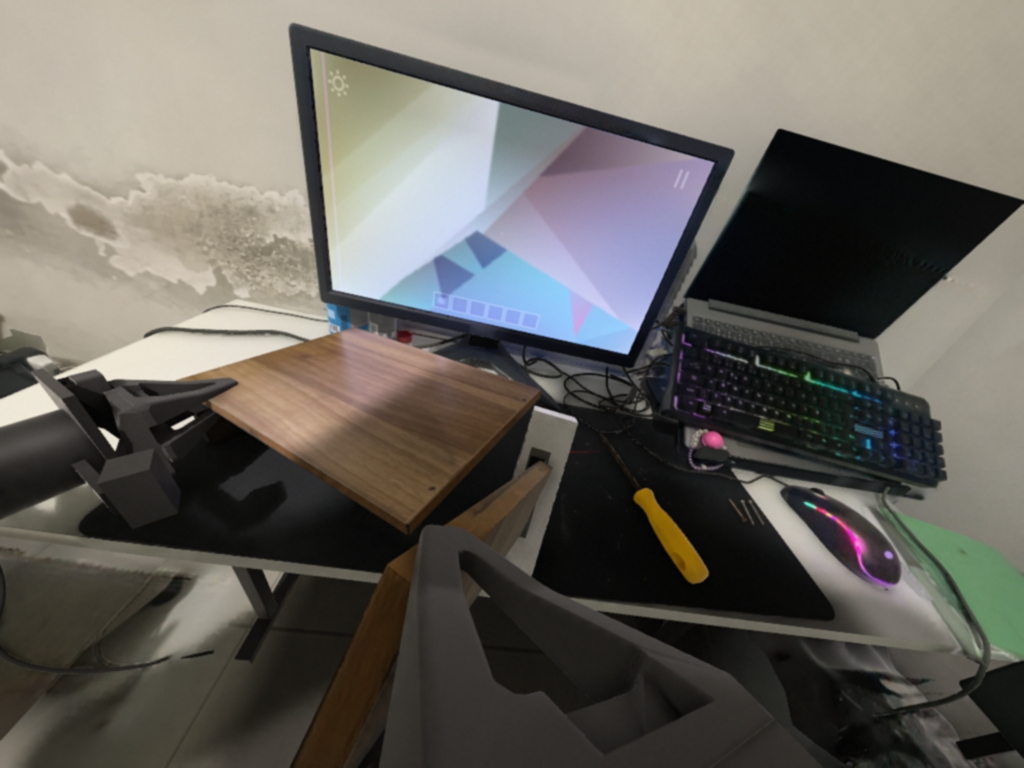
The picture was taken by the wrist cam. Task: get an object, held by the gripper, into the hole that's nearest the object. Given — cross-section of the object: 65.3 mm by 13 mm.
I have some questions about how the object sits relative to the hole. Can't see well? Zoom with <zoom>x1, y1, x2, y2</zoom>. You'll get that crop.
<zoom>290, 288, 770, 768</zoom>
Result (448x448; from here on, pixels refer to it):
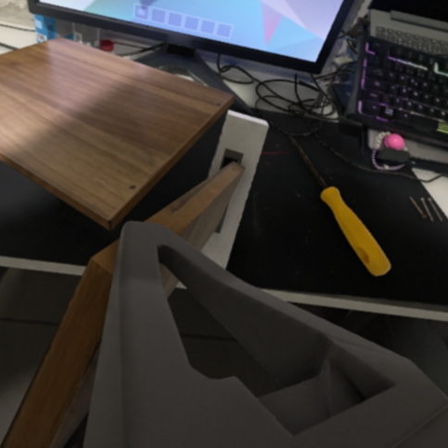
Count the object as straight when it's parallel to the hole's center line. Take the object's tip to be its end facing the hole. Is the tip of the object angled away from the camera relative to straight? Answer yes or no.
yes
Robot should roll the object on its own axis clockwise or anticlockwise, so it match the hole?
anticlockwise
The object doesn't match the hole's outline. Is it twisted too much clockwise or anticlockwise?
clockwise
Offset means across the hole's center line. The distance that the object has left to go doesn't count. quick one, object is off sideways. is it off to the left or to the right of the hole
to the right
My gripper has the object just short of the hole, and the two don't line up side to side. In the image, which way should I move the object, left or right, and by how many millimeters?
Left, 2.0 mm
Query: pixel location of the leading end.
(224, 195)
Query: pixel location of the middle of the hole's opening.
(222, 191)
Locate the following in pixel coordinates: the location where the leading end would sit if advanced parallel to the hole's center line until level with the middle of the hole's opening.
(224, 193)
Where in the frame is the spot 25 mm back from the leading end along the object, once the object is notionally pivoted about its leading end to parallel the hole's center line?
(222, 207)
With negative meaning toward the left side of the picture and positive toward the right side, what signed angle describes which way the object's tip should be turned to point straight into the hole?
-10.9°
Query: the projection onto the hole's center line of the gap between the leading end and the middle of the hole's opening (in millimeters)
5.1
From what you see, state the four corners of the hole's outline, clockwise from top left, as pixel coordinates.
(224, 156), (239, 160), (220, 226), (205, 221)
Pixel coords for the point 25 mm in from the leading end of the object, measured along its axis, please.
(217, 202)
